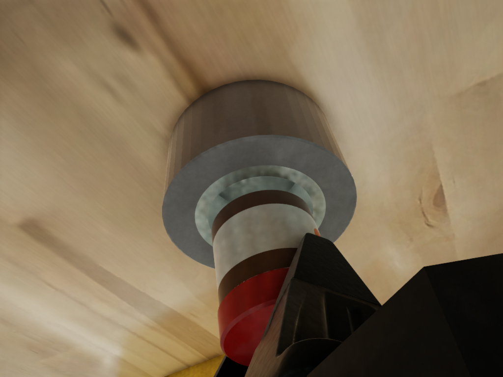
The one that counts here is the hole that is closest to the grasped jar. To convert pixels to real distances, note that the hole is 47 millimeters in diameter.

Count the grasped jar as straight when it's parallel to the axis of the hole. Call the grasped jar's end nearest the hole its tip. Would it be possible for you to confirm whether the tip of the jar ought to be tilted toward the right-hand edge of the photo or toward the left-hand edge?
It ought to be tilted toward the right-hand edge.
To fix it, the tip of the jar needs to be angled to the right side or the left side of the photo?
It needs to be angled to the right side.
